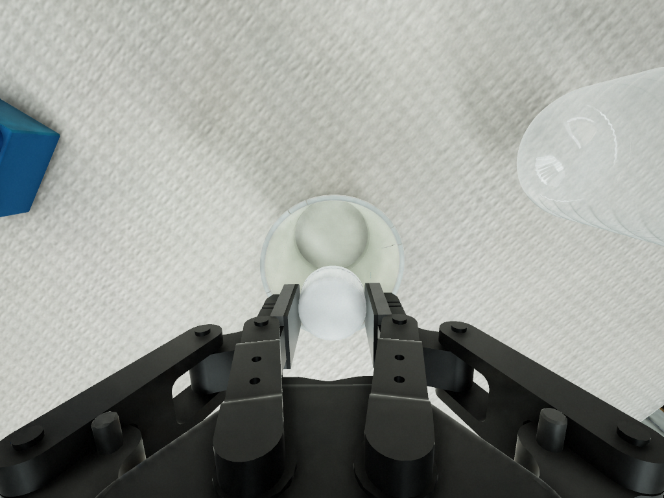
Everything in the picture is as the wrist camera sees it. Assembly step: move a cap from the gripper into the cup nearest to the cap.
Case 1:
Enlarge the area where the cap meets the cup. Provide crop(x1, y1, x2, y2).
crop(140, 130, 490, 480)
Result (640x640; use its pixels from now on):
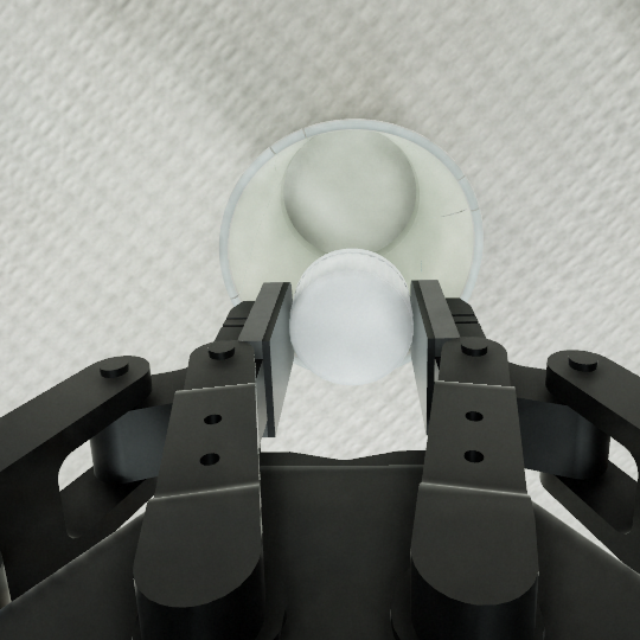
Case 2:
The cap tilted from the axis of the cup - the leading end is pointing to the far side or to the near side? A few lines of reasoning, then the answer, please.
If it were straight, the cap would be seen about 23° from end-on
It's seen about 21° from end-on
Its back end leans 23 - 21 = 2° to the near side, so its leading end points to the far side
Answer: Far side
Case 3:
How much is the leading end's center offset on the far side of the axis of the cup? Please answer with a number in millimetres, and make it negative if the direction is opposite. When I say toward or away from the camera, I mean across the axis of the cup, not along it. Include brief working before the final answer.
Leading end at [352, 304], cup at [354, 256]
Gap along the axis ≈ 1.1 mm
Pushed straight in, it lands at [352, 302]
Its miss has a component of 46.0 px to the far side
Scale that way ≈ 3.42 px/mm
Offset = 46.0 / 3.42 = 13.5 mm
Answer: 13.5
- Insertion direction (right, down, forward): [-0.01, -0.27, 0.96]
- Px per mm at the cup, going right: 3.7
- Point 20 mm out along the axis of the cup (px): [355, 283]
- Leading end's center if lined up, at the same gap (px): [354, 257]
